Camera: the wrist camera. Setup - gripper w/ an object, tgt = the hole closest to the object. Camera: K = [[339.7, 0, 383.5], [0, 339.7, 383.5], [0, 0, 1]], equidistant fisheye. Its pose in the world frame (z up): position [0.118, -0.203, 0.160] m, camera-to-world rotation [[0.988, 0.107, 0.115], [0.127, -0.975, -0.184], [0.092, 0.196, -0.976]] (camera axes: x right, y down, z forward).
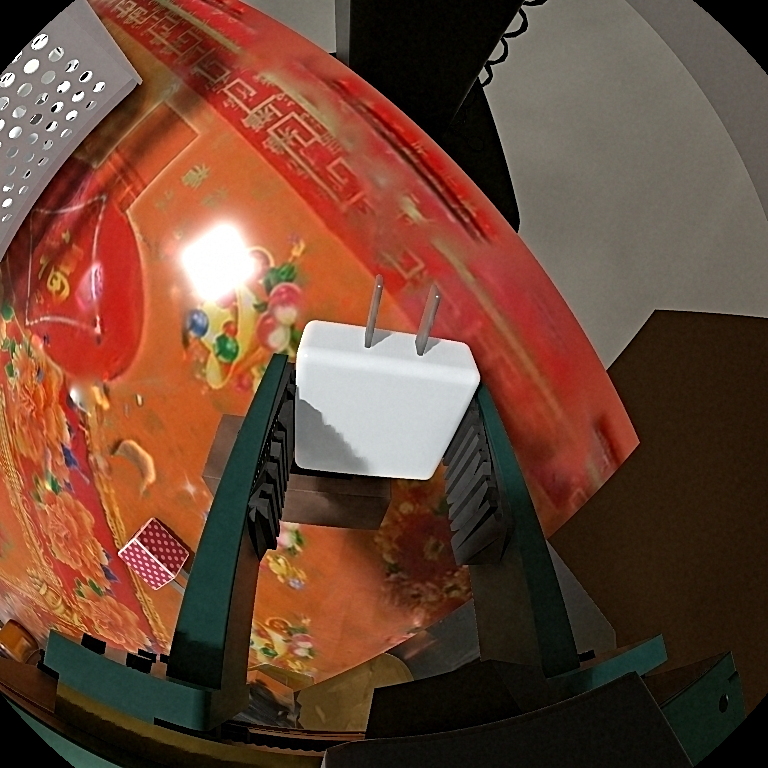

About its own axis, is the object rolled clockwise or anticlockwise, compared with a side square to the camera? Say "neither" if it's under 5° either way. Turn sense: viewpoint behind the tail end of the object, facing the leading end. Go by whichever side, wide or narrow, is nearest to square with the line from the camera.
anticlockwise
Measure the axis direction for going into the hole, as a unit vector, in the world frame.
[0.00, -0.83, -0.56]
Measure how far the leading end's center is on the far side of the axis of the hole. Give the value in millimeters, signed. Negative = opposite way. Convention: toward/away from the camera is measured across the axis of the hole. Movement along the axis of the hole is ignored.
-5.9
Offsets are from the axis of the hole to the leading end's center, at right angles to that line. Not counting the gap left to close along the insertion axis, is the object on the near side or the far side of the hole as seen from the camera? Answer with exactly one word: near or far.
near
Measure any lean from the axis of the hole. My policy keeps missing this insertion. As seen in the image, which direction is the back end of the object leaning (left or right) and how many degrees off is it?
Right, 2 degrees
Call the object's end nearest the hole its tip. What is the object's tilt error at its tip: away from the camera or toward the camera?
The tip is off by 5° toward the camera.
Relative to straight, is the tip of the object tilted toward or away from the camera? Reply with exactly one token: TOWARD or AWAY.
TOWARD
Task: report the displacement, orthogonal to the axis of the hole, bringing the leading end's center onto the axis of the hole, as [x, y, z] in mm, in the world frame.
[-24.3, 2.6, -3.8]
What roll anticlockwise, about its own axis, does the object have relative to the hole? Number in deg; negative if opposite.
1
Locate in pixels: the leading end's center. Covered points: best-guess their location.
(364, 458)
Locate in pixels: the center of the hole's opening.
(294, 452)
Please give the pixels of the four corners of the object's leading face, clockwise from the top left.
(302, 433), (425, 446), (430, 482), (295, 470)
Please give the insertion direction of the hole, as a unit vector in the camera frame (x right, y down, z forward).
[-0.16, 0.70, 0.70]
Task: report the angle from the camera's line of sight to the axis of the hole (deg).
33
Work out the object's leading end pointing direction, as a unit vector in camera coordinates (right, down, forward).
[-0.19, 0.75, 0.64]
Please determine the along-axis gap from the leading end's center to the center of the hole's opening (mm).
8.2
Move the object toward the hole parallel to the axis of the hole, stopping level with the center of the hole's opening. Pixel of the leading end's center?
(361, 470)
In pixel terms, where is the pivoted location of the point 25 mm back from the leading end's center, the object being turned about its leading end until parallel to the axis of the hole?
(374, 410)
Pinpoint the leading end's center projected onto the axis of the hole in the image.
(293, 439)
